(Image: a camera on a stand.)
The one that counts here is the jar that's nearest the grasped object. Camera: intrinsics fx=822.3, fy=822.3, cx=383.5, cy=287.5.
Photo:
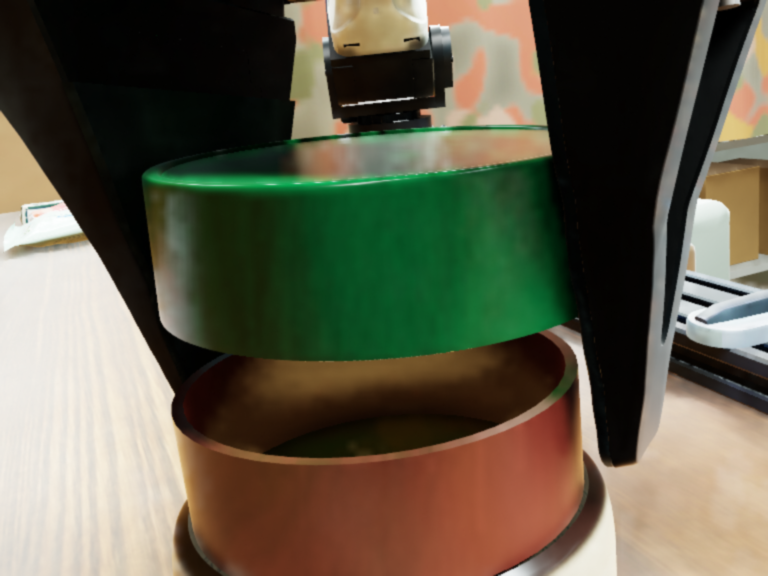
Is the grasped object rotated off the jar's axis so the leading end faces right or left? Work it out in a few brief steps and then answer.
Leading end at x=385, y=283
20 mm back along its center line: x=375, y=151
If it were straight, that would be at x=371, y=152
The difference has a component of 3.9 px right
At about 6.85 px/mm, that's 3.9 / 6.85 = 0.6 mm
Its top leans asin(0.6 / 20) = 2° that way, so its leading end points left
=> Left

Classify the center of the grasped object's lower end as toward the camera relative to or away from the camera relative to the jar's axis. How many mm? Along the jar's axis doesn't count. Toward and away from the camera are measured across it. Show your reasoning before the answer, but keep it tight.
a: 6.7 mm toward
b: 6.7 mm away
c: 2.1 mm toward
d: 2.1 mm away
Leading end at x=385, y=283, jar at x=373, y=369
Gap along the axis ≈ 11.1 mm
Pushed straight on, it lands at x=393, y=352
Its miss has a component of 15.1 px away from the camera
Scale that way ≈ 2.26 px/mm
Offset = 15.1 / 2.26 = 6.7 mm
=> b

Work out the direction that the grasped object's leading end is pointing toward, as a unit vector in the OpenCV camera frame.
[0.08, 0.96, 0.26]
